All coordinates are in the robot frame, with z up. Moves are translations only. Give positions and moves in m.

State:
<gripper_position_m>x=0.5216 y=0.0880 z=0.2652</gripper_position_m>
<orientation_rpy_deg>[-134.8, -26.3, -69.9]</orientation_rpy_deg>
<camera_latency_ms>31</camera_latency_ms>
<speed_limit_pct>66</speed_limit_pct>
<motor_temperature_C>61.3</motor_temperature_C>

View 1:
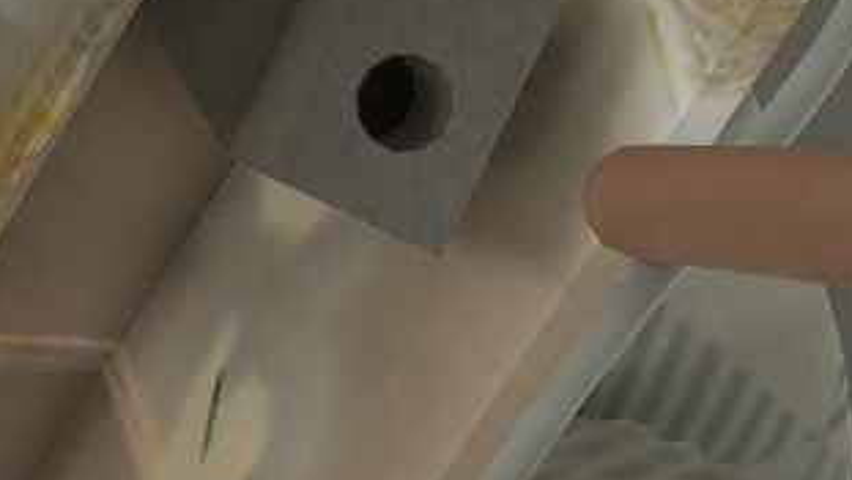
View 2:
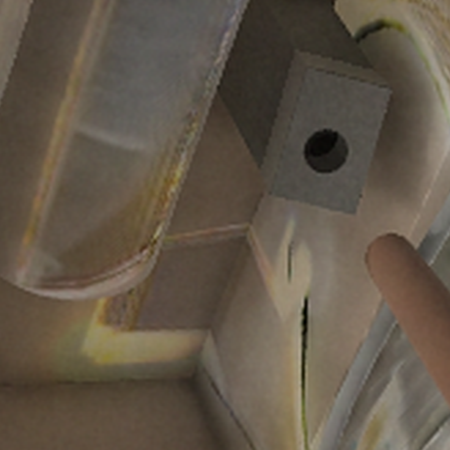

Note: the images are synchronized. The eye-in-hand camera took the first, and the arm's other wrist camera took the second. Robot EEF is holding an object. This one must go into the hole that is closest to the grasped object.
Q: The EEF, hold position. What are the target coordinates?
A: x=0.5216 y=0.0880 z=0.2652
